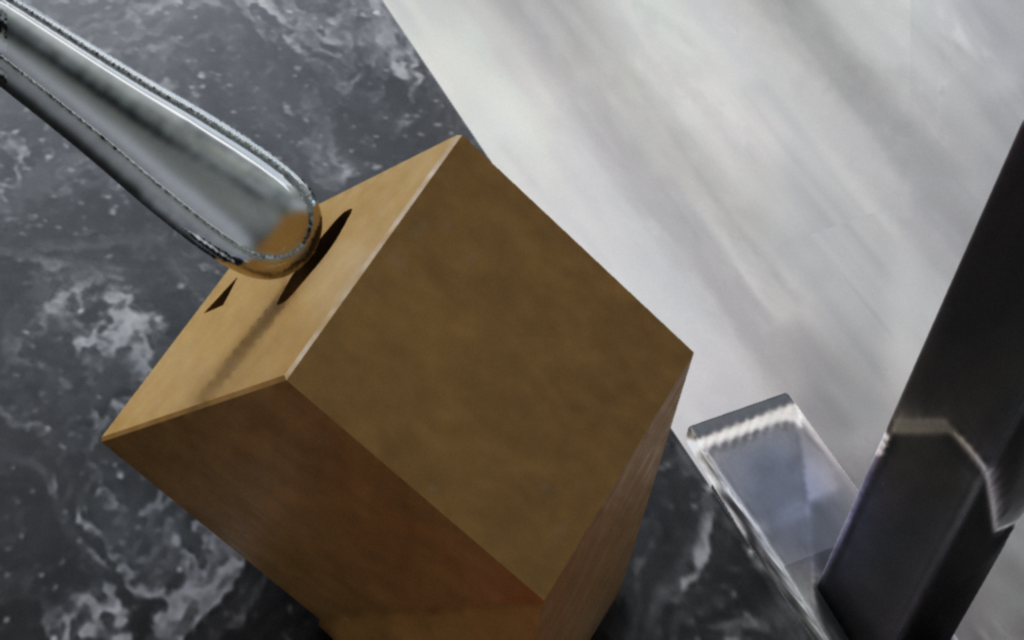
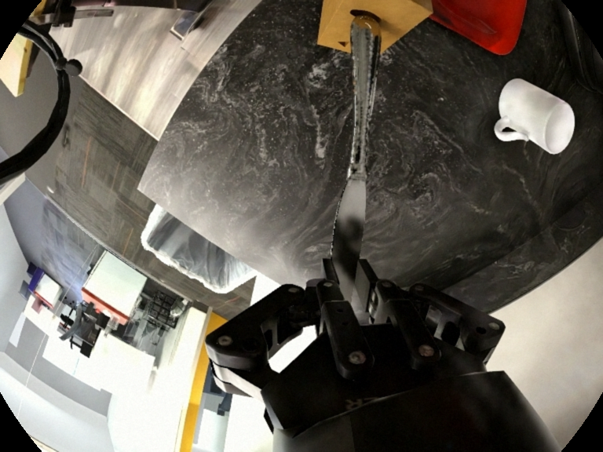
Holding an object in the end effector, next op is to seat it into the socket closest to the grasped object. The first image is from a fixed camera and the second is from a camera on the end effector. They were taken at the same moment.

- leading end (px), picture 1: [312, 254]
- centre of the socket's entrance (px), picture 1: [314, 256]
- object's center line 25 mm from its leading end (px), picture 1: [193, 171]
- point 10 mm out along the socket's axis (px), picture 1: [272, 218]
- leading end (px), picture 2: [366, 16]
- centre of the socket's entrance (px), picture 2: [365, 16]
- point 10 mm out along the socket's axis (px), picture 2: [365, 25]
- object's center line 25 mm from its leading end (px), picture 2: [365, 45]
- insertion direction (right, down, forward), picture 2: [0.12, -0.98, -0.17]
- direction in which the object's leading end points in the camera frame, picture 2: [0.07, -0.96, -0.29]
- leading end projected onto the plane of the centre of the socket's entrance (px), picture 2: [366, 16]
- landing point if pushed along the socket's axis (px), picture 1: [314, 256]
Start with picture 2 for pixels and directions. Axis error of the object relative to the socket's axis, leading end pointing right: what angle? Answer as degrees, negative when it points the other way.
-1
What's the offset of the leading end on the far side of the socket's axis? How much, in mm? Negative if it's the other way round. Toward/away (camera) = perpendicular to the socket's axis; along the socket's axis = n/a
-0.1
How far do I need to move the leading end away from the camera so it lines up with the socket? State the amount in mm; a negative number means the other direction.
0.1
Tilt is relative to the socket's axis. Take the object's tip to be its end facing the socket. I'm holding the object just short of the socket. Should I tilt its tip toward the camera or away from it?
Away from the camera.
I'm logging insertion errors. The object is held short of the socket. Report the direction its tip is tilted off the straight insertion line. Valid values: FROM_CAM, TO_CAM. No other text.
TO_CAM
